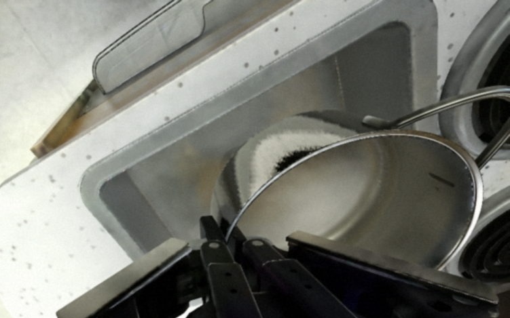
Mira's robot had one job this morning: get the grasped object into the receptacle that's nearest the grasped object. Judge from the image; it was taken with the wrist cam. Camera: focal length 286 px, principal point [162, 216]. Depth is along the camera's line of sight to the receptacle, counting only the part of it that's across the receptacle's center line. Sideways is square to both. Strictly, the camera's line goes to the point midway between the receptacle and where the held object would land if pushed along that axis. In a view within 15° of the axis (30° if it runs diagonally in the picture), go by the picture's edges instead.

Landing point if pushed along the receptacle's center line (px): [277, 176]
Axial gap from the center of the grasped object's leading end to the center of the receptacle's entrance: 26.8 mm
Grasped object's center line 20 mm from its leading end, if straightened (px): [305, 210]
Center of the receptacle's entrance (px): [263, 199]
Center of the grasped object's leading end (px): [292, 194]

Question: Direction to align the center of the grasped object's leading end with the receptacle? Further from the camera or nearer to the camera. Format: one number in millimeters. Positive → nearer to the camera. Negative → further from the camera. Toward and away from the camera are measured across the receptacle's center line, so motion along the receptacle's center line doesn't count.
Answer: -10.9

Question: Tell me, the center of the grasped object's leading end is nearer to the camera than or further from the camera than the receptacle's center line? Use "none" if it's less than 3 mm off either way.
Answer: Nearer
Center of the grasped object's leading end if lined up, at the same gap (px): [276, 218]
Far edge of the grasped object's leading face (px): [322, 237]
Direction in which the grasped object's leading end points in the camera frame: [-0.04, -0.57, 0.82]
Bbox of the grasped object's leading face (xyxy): [217, 118, 370, 250]

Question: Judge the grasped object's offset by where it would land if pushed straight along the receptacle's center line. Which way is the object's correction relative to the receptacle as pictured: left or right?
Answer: Left

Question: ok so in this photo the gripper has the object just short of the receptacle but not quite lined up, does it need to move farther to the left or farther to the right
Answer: farther to the left
